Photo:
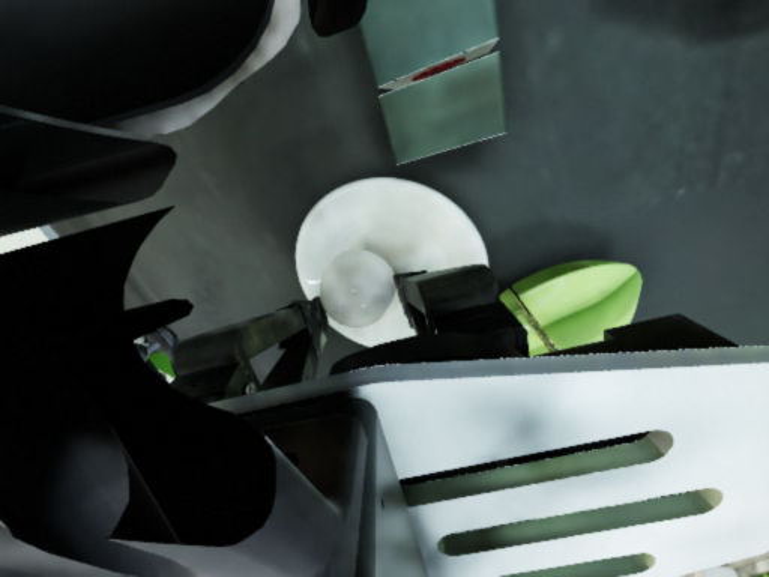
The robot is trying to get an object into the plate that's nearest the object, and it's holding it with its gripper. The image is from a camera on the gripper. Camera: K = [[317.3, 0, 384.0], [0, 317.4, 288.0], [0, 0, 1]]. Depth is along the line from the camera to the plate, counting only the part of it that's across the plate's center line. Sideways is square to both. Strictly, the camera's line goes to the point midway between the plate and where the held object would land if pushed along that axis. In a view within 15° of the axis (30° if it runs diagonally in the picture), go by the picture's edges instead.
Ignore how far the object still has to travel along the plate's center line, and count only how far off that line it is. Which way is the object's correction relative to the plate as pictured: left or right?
Right

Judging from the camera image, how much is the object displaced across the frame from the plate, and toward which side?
11 mm toward the left

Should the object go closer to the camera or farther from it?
Closer
